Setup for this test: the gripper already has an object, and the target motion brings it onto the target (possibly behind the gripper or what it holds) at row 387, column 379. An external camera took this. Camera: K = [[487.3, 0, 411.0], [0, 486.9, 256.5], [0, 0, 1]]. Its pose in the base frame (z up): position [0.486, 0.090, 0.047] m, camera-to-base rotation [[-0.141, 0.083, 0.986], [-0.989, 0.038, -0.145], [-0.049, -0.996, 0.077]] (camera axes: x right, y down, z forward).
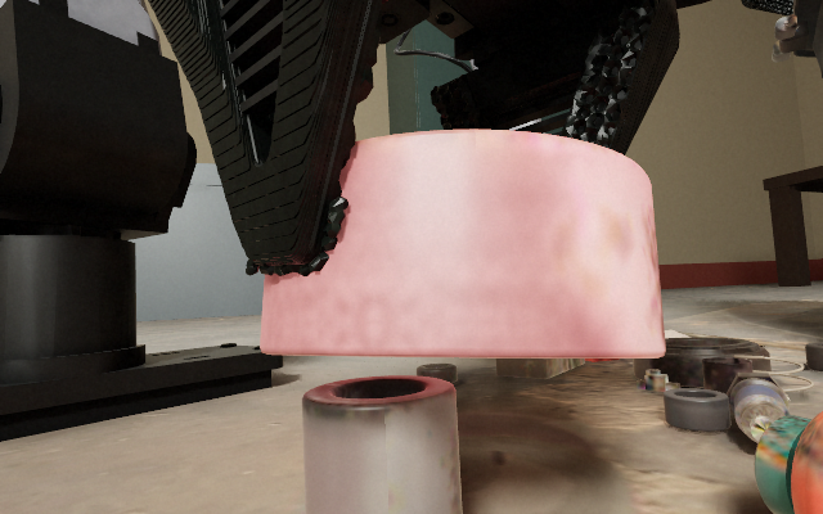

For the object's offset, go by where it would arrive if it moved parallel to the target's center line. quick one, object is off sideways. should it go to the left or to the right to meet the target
to the left
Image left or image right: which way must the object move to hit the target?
Image left
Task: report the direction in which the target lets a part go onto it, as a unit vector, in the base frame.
[0.00, 0.00, -1.00]
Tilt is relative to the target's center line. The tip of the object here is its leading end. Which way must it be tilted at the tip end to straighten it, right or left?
right
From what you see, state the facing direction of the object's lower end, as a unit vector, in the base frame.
[-0.11, 0.07, -0.99]
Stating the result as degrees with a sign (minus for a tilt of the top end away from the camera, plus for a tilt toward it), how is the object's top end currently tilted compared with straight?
-6.6°
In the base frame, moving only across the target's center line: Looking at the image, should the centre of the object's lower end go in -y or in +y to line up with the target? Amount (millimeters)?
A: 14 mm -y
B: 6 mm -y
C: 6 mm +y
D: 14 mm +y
D
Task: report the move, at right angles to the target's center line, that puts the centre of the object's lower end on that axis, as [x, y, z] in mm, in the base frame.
[0.6, 14.4, 0.0]
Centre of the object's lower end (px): [455, 355]
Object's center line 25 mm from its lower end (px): [454, 225]
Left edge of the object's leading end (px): [268, 354]
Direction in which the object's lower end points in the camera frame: [-0.01, 0.98, -0.19]
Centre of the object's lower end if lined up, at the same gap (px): [378, 360]
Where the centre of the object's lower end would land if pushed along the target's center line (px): [457, 382]
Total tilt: 7.4°
